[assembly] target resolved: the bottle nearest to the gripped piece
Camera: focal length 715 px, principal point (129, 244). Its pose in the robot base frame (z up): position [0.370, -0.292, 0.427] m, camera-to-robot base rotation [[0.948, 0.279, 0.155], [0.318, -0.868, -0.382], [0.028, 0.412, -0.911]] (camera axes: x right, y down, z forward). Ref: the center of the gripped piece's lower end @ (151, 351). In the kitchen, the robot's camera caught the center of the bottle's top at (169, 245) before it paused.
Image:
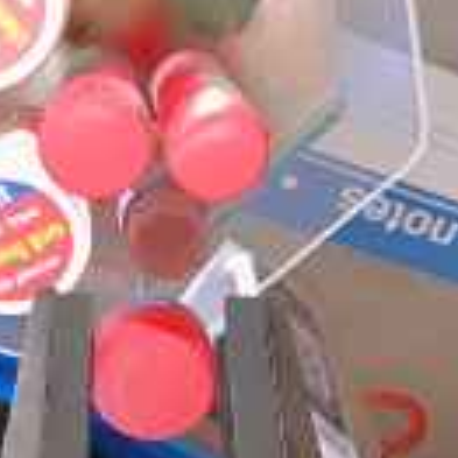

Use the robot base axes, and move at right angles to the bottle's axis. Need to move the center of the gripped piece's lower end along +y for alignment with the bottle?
Yes
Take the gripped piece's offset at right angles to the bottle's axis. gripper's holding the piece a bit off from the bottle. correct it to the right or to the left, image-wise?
to the right
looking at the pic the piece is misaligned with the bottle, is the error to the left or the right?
to the left
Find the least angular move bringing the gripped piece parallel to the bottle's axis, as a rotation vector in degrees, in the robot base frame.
[10, 4, 0]
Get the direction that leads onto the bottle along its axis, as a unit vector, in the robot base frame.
[0.00, 0.00, -1.00]
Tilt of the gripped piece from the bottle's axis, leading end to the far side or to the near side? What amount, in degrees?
10.5° to the far side
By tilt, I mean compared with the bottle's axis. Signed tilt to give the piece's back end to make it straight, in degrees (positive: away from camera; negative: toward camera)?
+10.5°
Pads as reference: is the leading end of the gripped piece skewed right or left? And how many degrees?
0.2° left
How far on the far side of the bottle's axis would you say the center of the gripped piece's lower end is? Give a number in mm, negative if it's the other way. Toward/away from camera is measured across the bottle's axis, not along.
8
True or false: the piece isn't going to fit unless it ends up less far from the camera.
True
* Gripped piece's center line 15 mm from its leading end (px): (154, 377)
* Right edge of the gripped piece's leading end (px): (210, 342)
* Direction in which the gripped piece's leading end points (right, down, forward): [-0.01, -0.24, 0.97]
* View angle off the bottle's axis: 24.9°
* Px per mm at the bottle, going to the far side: 3.1
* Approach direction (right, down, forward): [-0.03, -0.41, 0.91]
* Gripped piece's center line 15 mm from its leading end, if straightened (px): (155, 387)
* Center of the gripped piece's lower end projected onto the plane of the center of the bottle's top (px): (143, 274)
